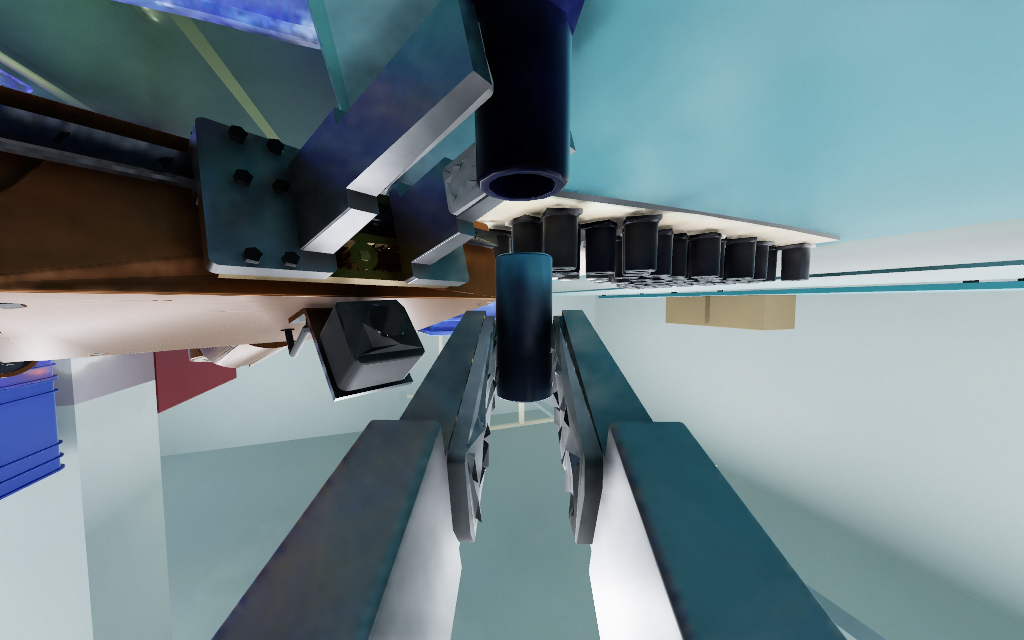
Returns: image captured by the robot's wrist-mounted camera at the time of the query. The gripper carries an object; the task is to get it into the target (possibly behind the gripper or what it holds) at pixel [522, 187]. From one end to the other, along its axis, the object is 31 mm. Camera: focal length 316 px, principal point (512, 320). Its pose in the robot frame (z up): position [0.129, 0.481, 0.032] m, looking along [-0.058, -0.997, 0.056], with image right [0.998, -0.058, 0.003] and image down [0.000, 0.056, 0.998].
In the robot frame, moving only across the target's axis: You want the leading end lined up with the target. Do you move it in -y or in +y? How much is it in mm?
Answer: +y, 3.5 mm
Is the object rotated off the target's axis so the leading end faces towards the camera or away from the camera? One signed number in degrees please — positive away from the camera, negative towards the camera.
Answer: 1
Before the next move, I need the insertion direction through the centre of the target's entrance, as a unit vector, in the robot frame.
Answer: [0.00, 0.00, -1.00]
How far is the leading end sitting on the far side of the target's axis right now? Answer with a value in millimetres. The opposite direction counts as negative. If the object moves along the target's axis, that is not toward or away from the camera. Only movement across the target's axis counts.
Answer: 3.5
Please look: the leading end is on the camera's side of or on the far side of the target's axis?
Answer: Far side
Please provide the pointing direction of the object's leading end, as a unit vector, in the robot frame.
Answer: [0.00, -0.01, -1.00]
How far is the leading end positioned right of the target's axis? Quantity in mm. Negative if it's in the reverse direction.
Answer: 0.3
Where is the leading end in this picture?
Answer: (523, 256)
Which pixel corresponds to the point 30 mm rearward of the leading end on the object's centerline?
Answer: (524, 390)
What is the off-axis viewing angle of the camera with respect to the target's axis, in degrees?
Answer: 70 degrees
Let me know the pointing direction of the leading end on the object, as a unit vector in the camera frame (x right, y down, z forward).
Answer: [0.00, -1.00, -0.04]
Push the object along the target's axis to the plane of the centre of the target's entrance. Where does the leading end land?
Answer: (523, 193)
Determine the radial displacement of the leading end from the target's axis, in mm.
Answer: 3.5 mm
